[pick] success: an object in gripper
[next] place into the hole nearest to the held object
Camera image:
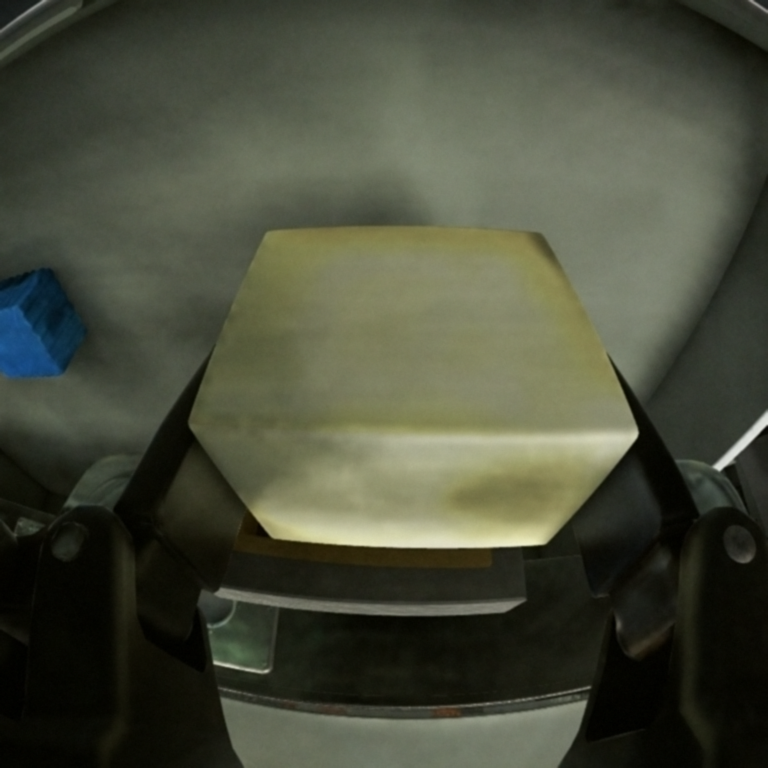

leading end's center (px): x=407, y=446
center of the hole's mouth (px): x=357, y=460
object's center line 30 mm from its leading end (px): x=412, y=344
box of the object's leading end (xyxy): [265, 364, 546, 545]
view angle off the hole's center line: 30°
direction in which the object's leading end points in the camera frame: [0.02, 0.64, 0.77]
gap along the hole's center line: 21.6 mm
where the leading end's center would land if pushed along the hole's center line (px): x=404, y=489
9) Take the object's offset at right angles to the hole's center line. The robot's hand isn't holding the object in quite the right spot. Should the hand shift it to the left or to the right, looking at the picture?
It should shift it to the left.
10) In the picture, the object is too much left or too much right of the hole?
Too much right
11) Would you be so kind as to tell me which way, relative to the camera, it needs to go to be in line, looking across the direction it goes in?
Away from the camera
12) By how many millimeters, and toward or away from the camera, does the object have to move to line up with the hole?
9.4 mm away from the camera.
